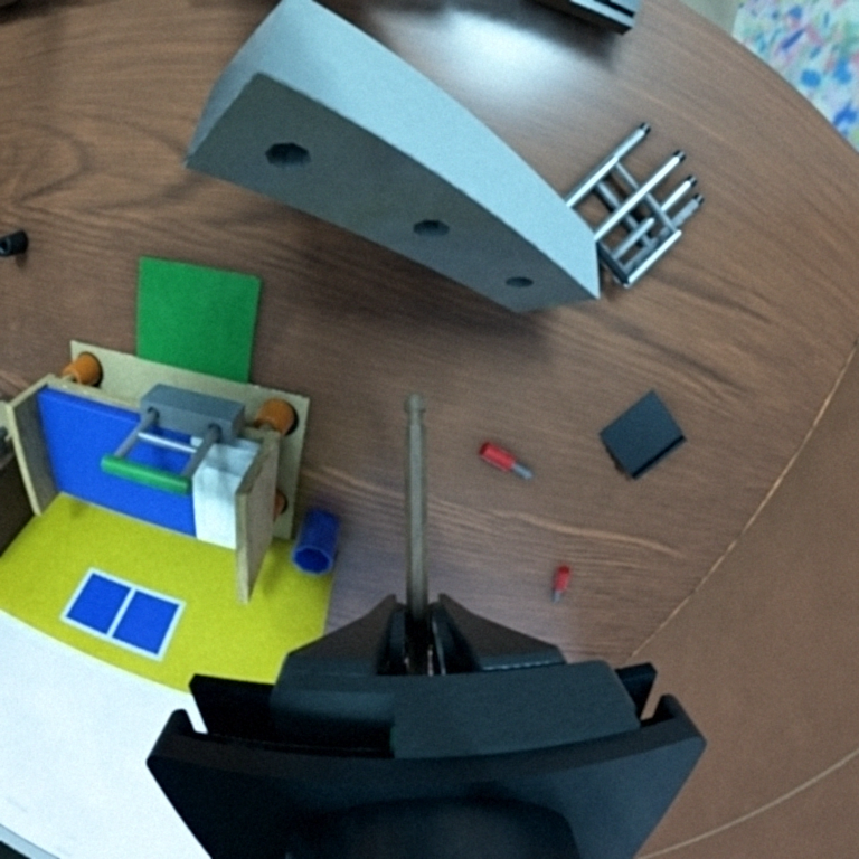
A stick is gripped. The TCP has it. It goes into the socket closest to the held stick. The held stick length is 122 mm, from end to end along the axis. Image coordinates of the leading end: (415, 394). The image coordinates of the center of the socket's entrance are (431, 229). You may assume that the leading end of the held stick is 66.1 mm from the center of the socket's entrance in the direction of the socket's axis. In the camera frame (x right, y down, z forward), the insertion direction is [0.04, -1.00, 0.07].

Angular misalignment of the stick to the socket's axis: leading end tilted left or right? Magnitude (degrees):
Left, 3°

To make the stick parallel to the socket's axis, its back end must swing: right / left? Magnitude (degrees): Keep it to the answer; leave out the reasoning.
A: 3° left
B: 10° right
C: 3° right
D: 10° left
A

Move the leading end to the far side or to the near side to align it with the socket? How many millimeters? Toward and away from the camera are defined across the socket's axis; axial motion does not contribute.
Near side, 0.4 mm

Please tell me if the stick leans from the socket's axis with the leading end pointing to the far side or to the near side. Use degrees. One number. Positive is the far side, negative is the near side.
-1

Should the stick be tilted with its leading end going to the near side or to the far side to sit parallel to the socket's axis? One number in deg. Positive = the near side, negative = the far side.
-1

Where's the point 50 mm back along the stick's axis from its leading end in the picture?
(416, 534)

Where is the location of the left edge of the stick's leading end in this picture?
(405, 394)

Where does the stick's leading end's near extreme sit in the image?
(415, 393)

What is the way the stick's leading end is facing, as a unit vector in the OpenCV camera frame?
[-0.01, -1.00, 0.05]

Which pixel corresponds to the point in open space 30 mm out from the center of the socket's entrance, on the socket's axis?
(427, 298)

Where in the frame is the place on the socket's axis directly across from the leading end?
(423, 394)

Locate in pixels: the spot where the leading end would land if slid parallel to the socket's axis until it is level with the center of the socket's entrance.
(423, 229)

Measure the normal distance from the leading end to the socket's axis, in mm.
3.0 mm
